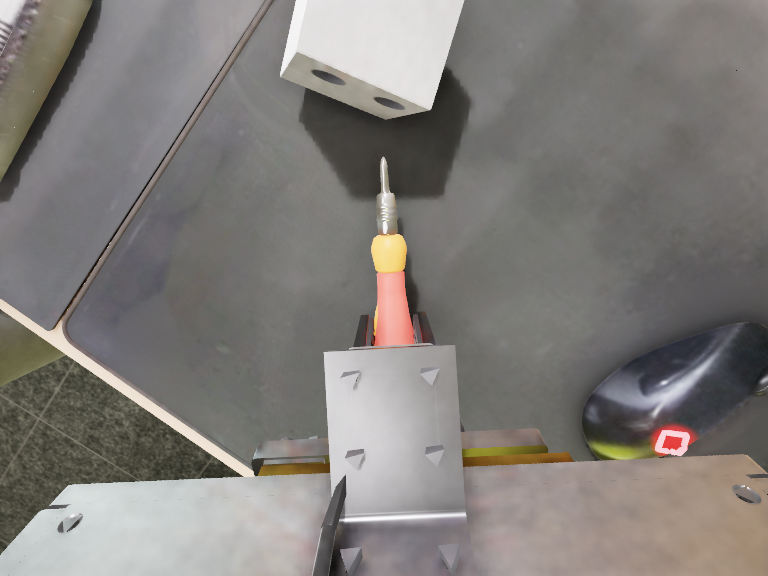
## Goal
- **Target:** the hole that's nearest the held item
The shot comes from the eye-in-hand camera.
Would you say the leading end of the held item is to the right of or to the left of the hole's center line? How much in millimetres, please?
right, 3.9 mm

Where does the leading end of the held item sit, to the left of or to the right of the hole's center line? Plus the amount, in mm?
right, 3.9 mm

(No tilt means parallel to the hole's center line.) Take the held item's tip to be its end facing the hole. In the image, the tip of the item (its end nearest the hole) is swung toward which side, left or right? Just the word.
left

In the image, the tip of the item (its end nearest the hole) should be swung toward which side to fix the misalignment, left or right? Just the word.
right

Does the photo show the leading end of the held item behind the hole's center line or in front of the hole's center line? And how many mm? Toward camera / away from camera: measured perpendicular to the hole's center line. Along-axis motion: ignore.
in front, 0.4 mm

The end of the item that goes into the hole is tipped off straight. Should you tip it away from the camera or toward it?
toward

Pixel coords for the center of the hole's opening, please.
(389, 103)

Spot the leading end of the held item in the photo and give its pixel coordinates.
(383, 156)

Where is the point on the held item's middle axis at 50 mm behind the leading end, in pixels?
(390, 266)

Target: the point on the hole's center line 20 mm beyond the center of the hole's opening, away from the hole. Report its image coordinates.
(376, 149)

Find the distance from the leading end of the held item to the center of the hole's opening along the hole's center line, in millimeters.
22.1 mm

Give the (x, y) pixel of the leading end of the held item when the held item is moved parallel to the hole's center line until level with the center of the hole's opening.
(397, 106)
